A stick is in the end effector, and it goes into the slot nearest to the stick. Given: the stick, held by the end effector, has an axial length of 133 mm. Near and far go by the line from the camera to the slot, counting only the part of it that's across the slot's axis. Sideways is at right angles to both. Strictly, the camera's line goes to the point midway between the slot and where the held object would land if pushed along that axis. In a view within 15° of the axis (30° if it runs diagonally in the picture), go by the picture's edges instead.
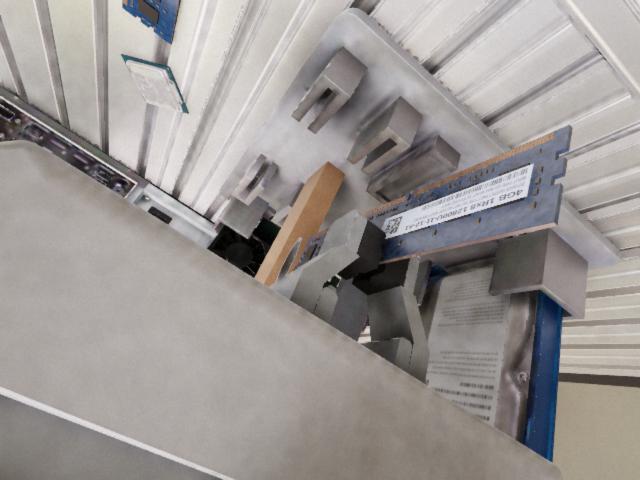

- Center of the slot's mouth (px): (288, 262)
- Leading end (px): (300, 259)
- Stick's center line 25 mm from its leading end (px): (323, 251)
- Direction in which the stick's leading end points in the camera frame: [-0.50, 0.19, 0.85]
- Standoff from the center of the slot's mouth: 11 mm
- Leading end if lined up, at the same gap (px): (296, 258)
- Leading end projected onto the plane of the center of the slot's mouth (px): (291, 263)

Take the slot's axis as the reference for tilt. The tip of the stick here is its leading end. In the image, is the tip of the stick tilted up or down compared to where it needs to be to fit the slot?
up

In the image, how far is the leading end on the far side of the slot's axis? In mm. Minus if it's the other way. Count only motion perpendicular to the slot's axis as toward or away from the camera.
2

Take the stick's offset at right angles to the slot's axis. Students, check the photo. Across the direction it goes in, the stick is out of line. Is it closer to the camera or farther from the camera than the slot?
Farther
